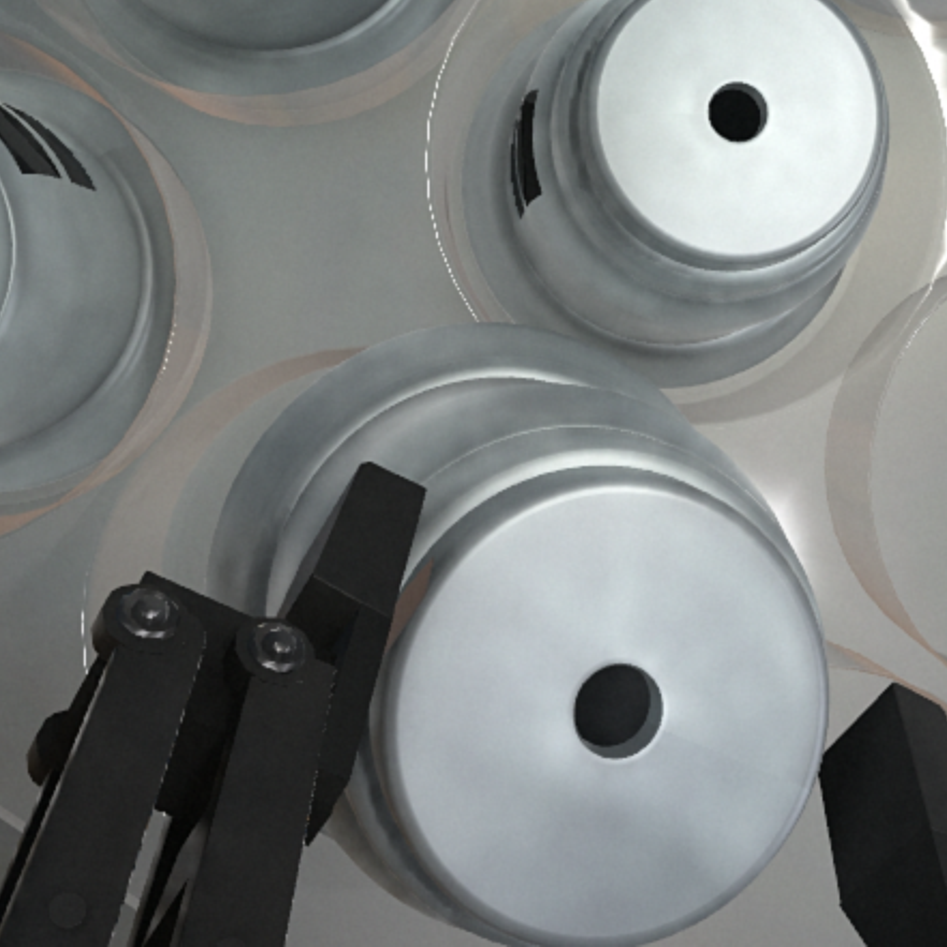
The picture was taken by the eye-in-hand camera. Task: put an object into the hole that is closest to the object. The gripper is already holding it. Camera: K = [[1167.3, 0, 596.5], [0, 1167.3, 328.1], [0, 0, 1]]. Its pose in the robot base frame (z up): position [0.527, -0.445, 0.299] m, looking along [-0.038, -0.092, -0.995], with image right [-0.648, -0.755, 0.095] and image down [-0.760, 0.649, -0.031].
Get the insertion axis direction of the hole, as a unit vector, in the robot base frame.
[0.00, 0.00, -1.00]
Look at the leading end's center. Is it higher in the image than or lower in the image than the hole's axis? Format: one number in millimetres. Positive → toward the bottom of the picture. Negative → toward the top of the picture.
-8
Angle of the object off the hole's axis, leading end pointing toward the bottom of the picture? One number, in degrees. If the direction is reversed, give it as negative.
+2
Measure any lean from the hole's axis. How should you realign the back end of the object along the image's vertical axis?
Tilt it down
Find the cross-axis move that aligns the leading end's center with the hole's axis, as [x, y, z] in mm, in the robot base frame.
[8.2, 22.4, 0.0]
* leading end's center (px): (485, 589)
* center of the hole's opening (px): (365, 616)
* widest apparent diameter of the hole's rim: 556 px
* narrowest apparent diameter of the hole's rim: 537 px
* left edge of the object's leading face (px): (203, 602)
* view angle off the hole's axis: 13°
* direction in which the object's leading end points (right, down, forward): [-0.26, 0.06, 0.96]
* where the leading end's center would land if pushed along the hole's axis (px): (485, 569)
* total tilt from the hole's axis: 10°
